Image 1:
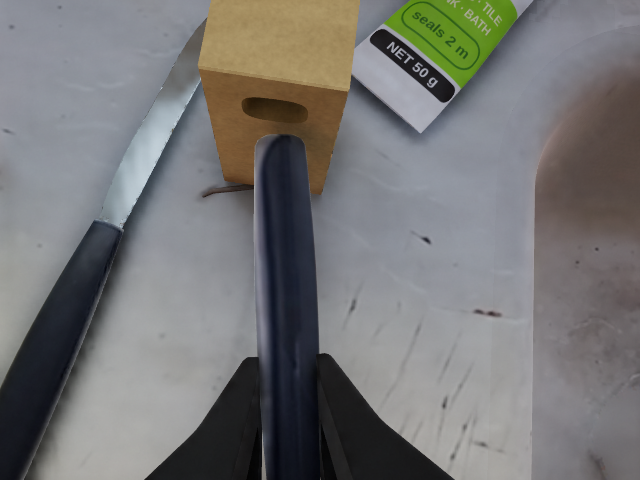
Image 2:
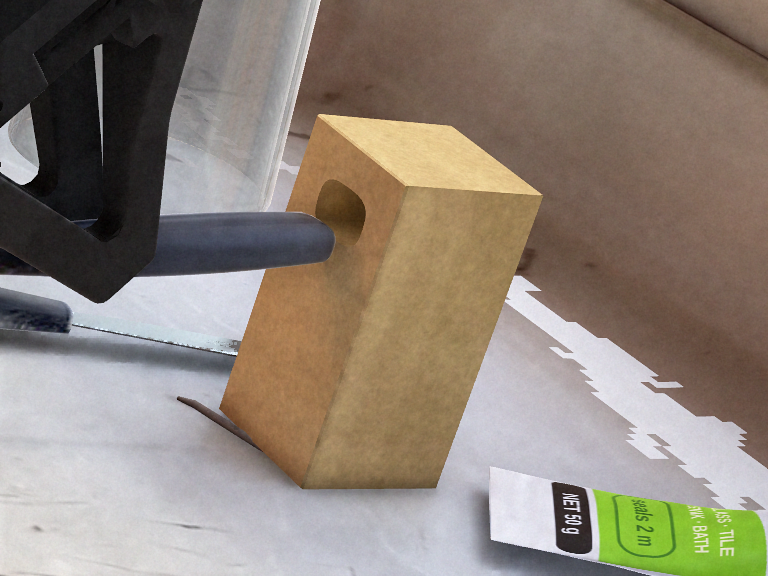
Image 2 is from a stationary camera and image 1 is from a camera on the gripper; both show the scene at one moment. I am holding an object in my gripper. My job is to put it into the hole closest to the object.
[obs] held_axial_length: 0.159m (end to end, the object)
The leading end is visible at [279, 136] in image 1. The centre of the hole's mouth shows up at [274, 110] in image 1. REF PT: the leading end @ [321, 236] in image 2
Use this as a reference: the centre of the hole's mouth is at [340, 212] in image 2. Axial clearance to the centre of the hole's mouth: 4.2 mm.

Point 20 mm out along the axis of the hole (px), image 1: [262, 189]
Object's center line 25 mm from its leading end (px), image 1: [283, 235]
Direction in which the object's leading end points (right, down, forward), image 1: [-0.05, -0.97, 0.24]
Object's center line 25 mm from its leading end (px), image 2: [229, 242]
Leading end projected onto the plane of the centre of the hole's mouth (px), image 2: [338, 237]
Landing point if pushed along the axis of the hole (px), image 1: [282, 120]
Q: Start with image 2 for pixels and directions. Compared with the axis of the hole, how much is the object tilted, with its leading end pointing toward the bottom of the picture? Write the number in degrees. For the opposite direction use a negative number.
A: -5
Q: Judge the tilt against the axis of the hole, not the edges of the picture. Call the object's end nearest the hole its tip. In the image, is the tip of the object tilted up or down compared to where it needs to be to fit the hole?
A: up
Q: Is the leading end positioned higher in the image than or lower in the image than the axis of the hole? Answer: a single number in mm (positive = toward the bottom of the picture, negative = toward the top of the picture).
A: 4.8
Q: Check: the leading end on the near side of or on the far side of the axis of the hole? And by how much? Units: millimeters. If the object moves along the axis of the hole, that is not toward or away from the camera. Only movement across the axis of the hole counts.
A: 0.2 mm to the far side
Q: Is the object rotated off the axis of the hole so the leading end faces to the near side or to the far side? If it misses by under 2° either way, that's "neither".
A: Far side
